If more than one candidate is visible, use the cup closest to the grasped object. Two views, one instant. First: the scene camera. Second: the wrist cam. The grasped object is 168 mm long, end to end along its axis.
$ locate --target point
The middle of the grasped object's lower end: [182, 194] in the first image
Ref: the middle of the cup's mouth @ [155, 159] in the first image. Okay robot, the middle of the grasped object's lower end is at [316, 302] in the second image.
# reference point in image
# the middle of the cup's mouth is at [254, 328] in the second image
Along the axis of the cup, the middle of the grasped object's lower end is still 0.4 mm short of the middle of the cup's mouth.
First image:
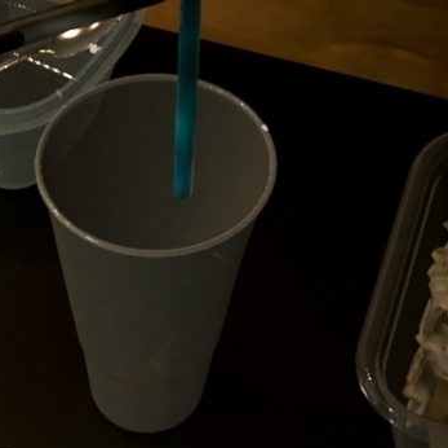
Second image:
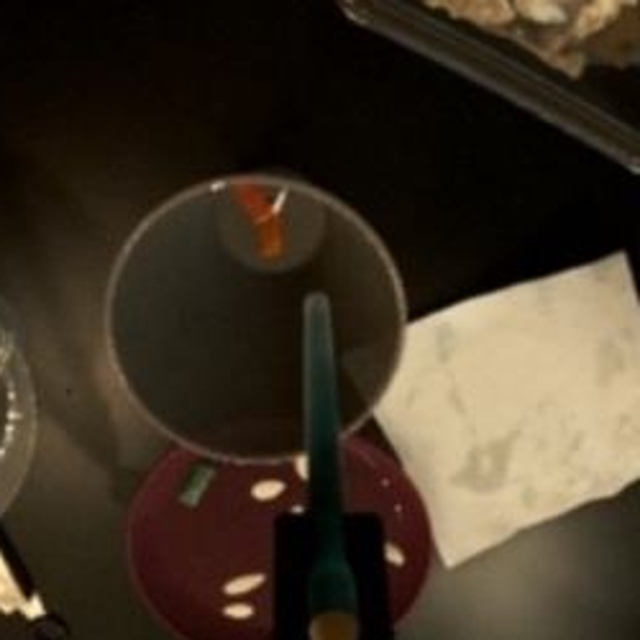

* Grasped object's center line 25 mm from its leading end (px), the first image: [184, 150]
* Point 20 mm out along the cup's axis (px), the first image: [156, 124]
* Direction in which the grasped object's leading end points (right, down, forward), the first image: [0.07, 0.55, 0.83]
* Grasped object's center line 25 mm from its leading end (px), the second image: [318, 329]
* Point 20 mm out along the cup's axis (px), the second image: [250, 351]
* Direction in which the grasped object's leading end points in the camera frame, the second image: [-0.10, -0.34, 0.94]
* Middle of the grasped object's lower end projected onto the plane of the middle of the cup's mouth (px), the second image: [316, 302]
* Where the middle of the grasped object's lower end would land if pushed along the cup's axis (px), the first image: [182, 194]

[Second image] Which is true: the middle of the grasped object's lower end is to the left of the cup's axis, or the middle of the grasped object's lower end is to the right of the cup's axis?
Right

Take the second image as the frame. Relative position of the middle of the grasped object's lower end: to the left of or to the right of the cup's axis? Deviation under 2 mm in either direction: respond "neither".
Right

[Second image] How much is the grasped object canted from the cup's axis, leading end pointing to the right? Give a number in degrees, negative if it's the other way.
1

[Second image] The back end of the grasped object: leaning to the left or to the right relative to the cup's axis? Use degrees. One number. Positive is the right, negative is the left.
-1

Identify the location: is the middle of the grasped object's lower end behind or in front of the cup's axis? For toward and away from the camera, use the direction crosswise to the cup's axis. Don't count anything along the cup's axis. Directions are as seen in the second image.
In front

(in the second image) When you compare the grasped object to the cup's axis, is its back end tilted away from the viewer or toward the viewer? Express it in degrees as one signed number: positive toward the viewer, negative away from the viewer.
-1

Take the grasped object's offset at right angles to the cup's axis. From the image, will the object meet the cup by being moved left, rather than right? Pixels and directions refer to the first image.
Yes

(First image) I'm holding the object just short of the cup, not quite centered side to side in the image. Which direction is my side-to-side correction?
Leftward.
